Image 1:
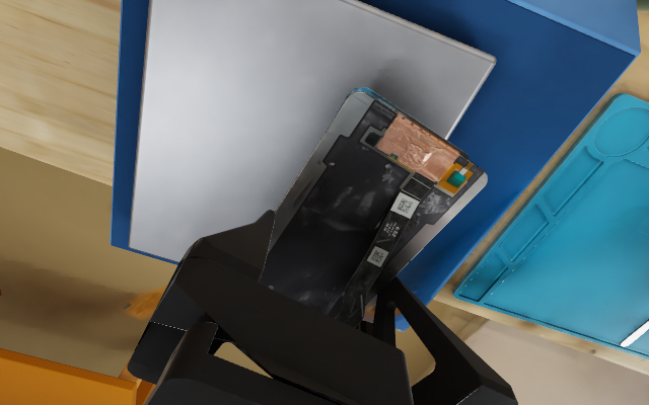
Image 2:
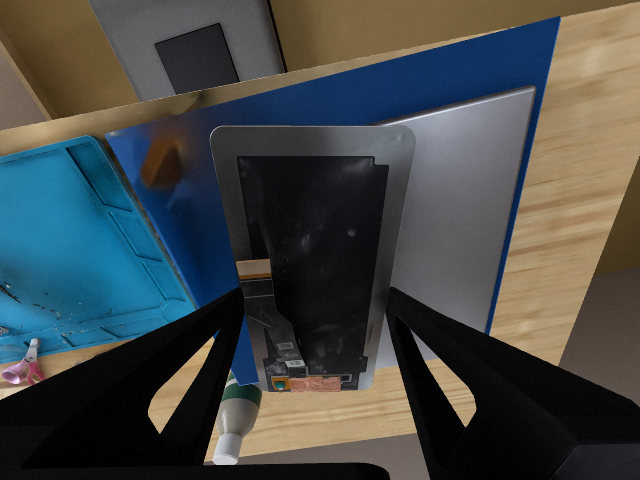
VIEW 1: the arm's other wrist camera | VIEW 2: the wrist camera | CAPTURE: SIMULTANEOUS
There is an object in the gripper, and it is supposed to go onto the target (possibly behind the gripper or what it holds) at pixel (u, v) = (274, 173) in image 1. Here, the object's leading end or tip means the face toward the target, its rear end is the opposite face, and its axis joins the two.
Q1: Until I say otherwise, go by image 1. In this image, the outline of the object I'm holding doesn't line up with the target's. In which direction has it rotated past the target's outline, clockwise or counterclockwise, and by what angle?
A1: Clockwise, 10°.
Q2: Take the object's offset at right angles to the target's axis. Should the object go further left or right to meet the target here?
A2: left
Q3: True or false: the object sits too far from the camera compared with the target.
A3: True
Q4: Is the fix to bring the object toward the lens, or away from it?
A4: Toward the lens, 22.4 mm.
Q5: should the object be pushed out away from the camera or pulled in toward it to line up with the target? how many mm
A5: pulled in toward the camera, 22.4 mm
